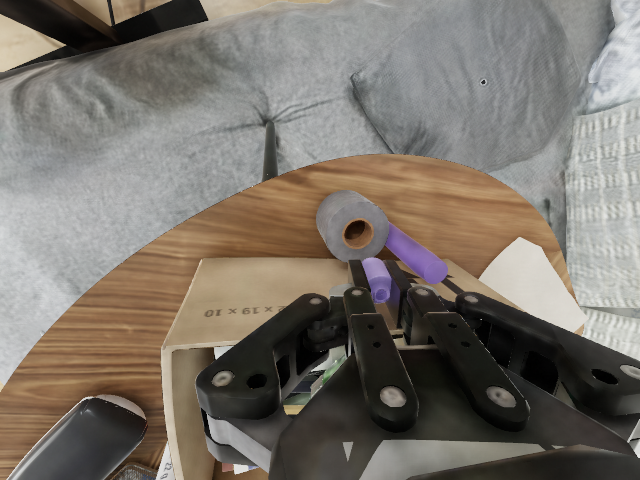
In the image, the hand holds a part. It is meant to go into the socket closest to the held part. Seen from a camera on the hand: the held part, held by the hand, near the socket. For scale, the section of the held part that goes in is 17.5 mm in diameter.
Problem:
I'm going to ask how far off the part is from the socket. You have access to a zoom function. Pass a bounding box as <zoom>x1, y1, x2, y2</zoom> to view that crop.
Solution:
<zoom>290, 200, 420, 330</zoom>
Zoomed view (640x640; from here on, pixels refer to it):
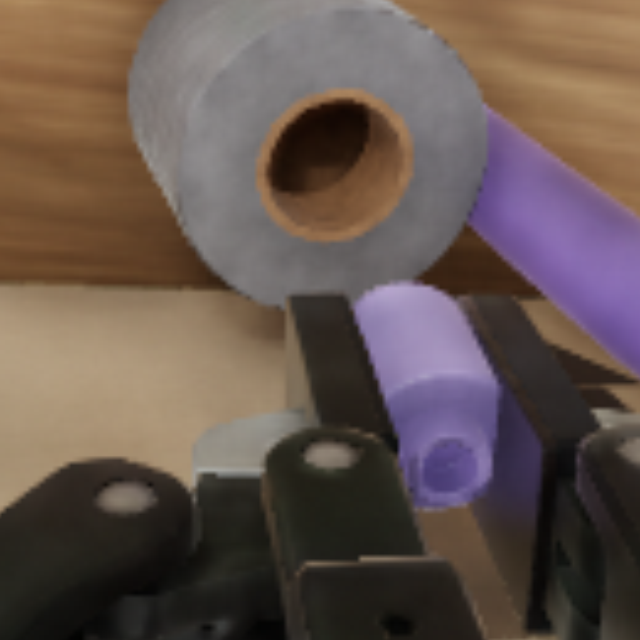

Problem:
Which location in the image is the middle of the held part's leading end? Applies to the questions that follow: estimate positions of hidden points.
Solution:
(400, 337)

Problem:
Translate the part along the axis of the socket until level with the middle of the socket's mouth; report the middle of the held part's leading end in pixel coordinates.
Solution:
(294, 199)

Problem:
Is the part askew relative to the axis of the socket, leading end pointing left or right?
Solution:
right

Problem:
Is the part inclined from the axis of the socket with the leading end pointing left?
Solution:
no

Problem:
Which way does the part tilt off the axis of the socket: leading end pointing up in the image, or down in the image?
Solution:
up

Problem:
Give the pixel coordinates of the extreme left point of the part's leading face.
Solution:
(334, 337)

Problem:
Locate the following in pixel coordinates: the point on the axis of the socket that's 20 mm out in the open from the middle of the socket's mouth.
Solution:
(380, 217)

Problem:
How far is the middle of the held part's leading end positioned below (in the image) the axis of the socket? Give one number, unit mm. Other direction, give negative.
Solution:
4.8

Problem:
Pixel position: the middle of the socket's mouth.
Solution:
(335, 166)

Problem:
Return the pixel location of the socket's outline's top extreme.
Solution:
(338, 99)

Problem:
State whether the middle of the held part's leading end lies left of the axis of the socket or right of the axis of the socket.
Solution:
left

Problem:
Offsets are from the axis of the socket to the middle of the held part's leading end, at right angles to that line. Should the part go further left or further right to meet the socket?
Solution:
right

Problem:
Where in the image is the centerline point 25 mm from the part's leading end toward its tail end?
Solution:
(443, 467)

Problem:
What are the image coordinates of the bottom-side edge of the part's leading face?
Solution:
(395, 393)

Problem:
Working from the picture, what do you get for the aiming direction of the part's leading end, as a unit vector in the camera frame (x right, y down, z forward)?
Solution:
[-0.02, -0.44, 0.90]

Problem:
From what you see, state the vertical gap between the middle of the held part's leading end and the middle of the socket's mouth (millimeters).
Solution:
45.6 mm

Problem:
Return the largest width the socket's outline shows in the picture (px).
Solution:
141 px

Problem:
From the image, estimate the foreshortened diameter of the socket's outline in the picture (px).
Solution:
124 px
